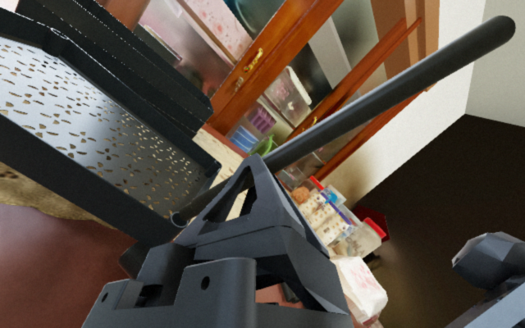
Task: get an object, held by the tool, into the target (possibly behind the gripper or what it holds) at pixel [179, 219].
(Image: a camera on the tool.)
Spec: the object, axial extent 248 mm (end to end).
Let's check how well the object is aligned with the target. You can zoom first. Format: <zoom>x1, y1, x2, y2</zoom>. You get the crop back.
<zoom>130, 160, 230, 260</zoom>
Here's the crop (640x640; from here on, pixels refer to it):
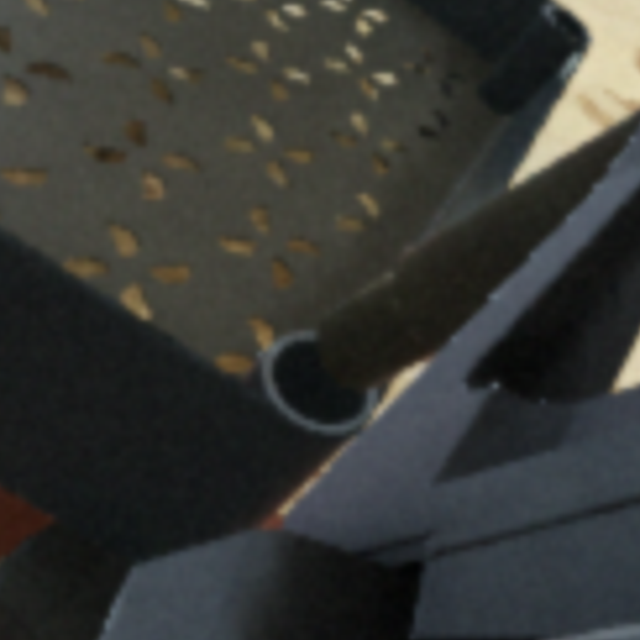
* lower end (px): (354, 348)
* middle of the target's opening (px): (321, 380)
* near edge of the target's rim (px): (294, 409)
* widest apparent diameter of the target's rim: 97 px
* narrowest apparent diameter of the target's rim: 74 px
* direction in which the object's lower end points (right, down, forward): [-0.83, 0.50, 0.25]
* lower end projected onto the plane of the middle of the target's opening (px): (340, 362)
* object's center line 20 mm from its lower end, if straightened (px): (436, 260)

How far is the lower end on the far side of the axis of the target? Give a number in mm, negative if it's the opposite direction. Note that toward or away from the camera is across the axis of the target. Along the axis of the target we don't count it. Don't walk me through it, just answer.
5.1

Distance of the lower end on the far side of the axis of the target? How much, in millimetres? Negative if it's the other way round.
5.1

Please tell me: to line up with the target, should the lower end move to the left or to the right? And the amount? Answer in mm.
0.2 mm left

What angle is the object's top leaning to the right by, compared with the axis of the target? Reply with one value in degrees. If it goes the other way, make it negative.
13
